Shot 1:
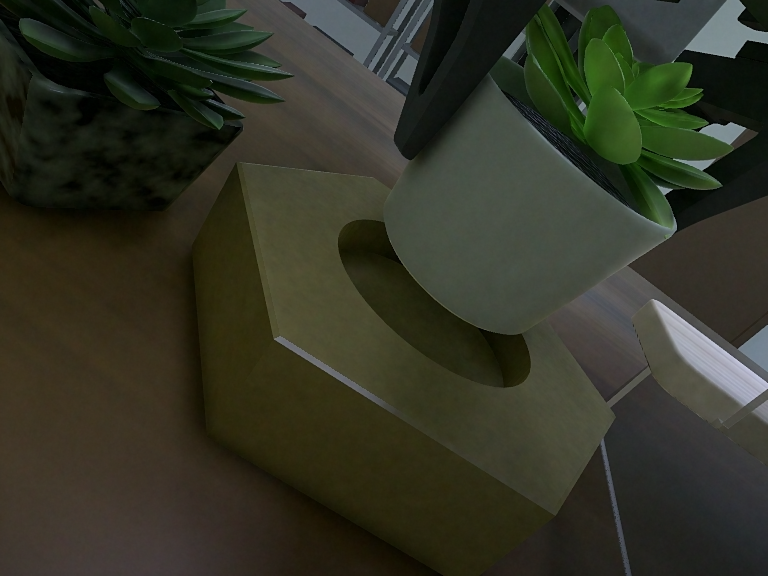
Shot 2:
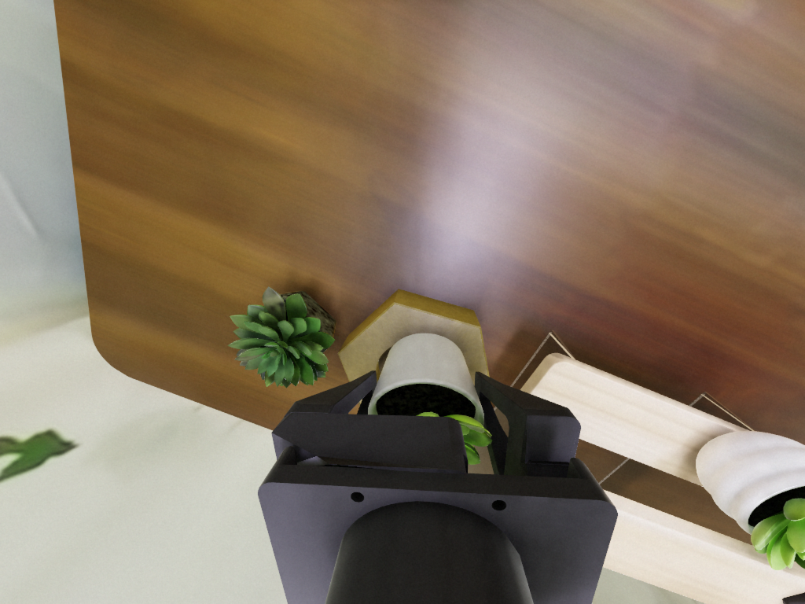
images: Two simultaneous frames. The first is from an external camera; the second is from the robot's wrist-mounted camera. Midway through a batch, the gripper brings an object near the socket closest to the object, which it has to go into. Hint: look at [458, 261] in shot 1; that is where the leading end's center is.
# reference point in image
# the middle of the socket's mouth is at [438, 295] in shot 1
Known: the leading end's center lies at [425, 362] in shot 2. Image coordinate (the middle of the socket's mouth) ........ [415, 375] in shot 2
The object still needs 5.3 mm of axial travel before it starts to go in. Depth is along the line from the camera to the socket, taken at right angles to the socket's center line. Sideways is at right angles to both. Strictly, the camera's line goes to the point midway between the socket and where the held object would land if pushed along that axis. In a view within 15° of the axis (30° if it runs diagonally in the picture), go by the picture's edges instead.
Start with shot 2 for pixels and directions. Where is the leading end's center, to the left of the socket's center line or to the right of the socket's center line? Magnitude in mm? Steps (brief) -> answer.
Leading end at [425, 362], socket at [415, 375]
Gap along the axis ≈ 5.3 mm
Pushed straight in, it lands at [425, 358]
Its miss has a component of 8.9 px right
Scale that way ≈ 1.23 px/mm
Offset = 8.9 / 1.23 = 7.2 mm
Final answer: right, 7.2 mm

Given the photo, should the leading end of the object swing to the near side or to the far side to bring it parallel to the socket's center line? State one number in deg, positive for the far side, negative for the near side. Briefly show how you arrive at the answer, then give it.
If it were straight, the object would be seen about 36° from end-on
It's seen about 43° from end-on
Its back end leans 43 - 36 = 7° to the far side, so its leading end points to the near side
Final answer: 7

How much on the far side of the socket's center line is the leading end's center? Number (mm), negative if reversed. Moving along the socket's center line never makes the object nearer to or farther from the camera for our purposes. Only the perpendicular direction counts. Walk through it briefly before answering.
Shot 2: leading end at [425, 362], socket at [415, 375]
Shot 1: leading end at [458, 261], socket at [438, 295]
Let g be the gap along the axis, d the offset away from shot 2's camera, and s the offset to the right in shot 2
s ≈ 7.2 mm
In shot 2 it looks -10.6 mm out along the axis: 0.62 g + 0.78 d - 0.02 s = -10.6
In shot 1 it looks 12.3 mm out along the axis: 0.92 g - 0.34 d + 0.19 s = 12.3
Solving: g = 5.4 mm, d = -17.7 mm
Final answer: -17.7
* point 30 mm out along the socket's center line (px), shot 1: [505, 215]
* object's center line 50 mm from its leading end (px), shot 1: [576, 137]
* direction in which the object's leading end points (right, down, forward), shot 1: [-0.56, 0.63, 0.54]
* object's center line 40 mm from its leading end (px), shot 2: [424, 406]
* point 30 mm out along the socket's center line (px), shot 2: [413, 402]
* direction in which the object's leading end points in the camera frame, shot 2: [0.09, -0.49, 0.87]
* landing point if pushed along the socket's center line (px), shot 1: [448, 273]
